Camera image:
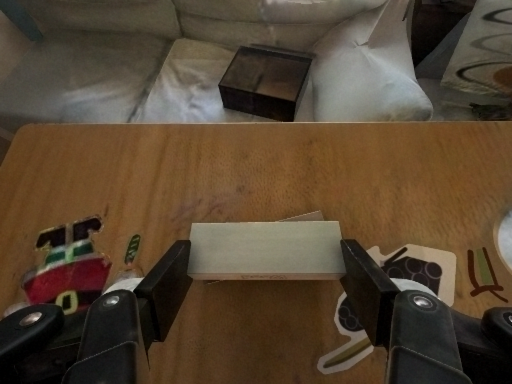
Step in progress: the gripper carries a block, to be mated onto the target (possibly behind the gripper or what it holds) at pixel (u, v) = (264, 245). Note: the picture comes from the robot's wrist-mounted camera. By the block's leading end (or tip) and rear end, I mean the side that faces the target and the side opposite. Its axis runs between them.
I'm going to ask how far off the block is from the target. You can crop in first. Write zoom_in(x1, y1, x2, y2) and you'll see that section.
zoom_in(140, 120, 390, 370)
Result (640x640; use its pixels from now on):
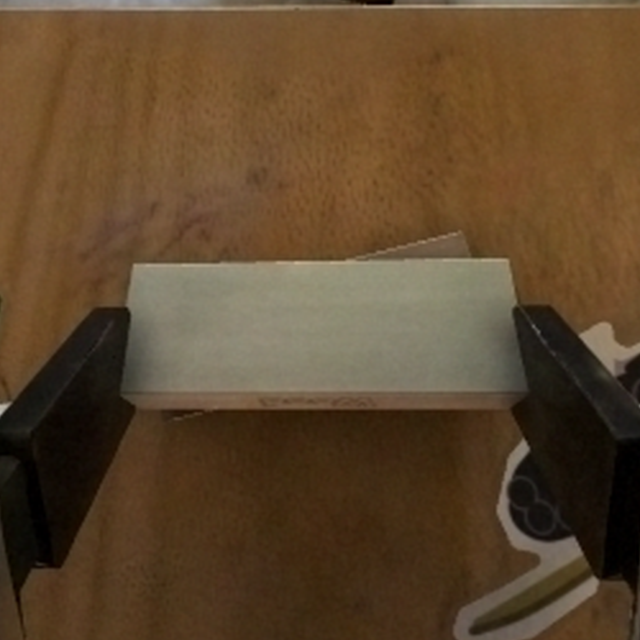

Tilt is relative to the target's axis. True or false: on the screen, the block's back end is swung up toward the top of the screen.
True

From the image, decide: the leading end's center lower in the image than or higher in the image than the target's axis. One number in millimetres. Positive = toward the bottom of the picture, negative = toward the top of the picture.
5.3

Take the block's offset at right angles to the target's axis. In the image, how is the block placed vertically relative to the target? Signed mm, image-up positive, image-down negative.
-5.3 mm

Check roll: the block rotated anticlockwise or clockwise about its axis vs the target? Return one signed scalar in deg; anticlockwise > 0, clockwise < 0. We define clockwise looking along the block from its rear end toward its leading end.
-14
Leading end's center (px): [319, 345]
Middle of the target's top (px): [318, 322]
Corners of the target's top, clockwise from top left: [144, 309], [463, 229], [501, 336], [161, 424]
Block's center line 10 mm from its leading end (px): [317, 330]
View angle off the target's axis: 6 deg
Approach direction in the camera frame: [0.05, 0.34, 0.94]
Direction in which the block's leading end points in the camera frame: [0.07, 0.52, 0.85]
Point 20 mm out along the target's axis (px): [317, 311]

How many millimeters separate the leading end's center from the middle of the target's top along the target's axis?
Unclear when looking along the axis: roughly 0 to 13 mm. A look from the side would settle it.
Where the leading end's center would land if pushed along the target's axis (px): [319, 347]
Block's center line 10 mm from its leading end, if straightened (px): [318, 341]
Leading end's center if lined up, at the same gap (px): [318, 319]
